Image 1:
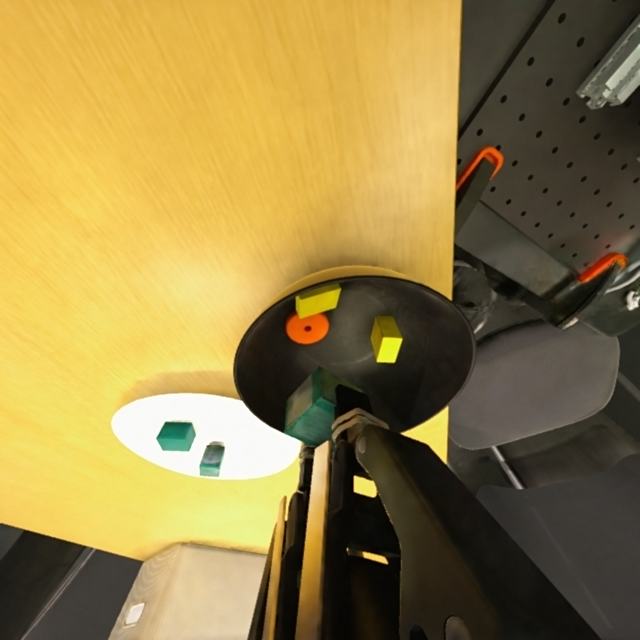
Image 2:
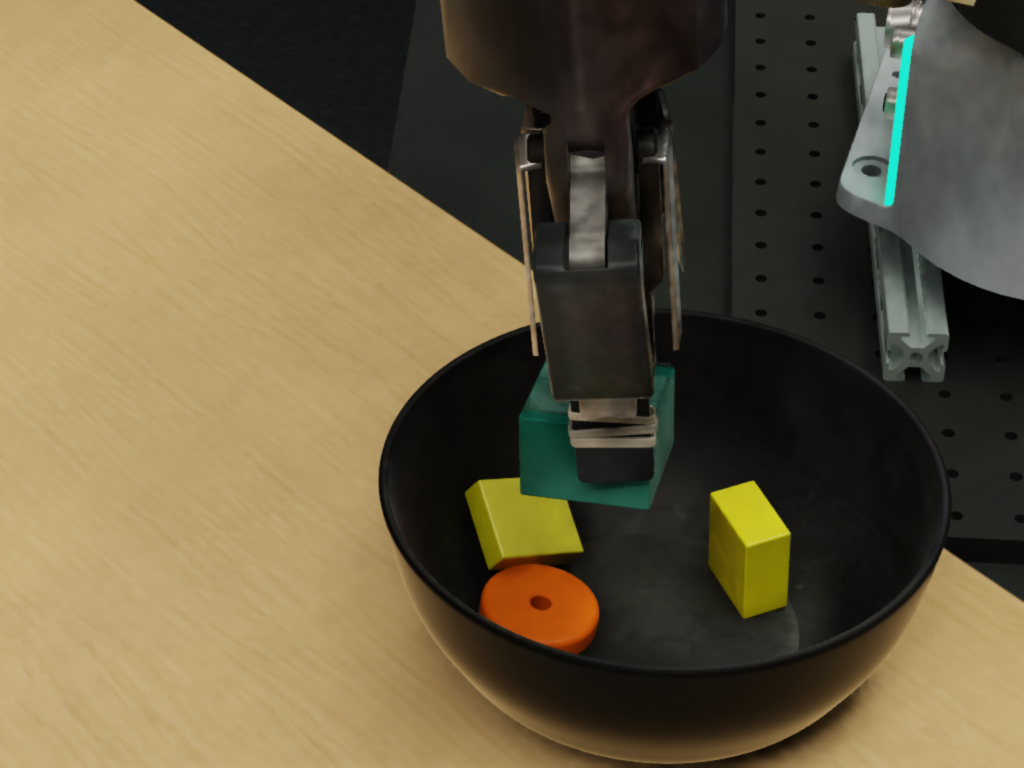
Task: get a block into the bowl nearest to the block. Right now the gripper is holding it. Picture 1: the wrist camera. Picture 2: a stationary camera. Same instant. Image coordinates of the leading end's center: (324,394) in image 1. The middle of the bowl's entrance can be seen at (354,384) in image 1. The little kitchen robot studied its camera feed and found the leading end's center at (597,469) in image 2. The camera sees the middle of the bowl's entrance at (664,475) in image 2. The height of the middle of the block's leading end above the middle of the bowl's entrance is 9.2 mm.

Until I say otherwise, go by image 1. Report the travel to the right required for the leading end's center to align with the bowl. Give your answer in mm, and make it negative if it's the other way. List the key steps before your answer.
Leading end at (324,394), bowl at (354,384)
Gap along the axis ≈ 9.2 mm
Pushed straight in, it lands at (324,384)
Its miss has a component of 29.6 px to the left
Scale that way ≈ 1.36 px/mm
Offset = 29.6 / 1.36 = 21.8 mm
Answer: 21.8

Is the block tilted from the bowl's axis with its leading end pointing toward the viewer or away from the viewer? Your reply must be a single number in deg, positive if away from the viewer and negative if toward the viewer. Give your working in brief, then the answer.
If it were straight, the block would be seen about 53° from end-on
It's seen about 46° from end-on
Its back end leans 53 - 46 = 7° toward the viewer, so its leading end points away from the viewer
Answer: 7

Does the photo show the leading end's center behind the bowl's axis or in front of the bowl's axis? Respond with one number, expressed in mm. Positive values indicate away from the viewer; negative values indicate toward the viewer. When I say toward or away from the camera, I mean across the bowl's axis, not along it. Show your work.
Image 1: leading end at (324,394), bowl at (354,384)
Image 2: leading end at (597,469), bowl at (664,475)
Let g be the gap along the axis, d the offset away from image 1's camera, and s the offset to the right in image 1
s ≈ -21.7 mm
In image 1 it looks 3.8 mm out along the axis: 0.78 g + 0.62 d + 0.05 s = 3.8
In image 2 it looks 0.8 mm out along the axis: 0.77 g - 0.51 d + 0.38 s = 0.8
Solving: g = 9.3 mm, d = -3.8 mm
Answer: -3.8

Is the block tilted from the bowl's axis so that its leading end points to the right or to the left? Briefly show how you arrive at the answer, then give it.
Leading end at (324,394)
20 mm back along its center line: (327,419)
If it were straight, that would be at (326,421)
The difference has a component of 1.1 px to the right
At about 1.6 px/mm, that's 1.1 / 1.6 = 0.7 mm
Its back end leans asin(0.7 / 20) = 2° that way, so its leading end points to the left
Answer: Left
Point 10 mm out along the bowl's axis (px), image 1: (356,395)
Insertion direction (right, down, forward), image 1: [-0.04, -0.57, 0.82]
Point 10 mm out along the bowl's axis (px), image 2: (665,450)
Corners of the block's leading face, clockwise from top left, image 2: (548,428), (674,443), (649,511), (518,495)
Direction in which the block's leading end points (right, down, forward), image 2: [0.02, 0.86, 0.52]
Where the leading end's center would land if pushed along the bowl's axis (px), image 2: (596,492)

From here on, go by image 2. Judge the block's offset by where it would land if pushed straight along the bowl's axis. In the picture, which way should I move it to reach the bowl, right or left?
right

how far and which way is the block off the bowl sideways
19.9 mm left
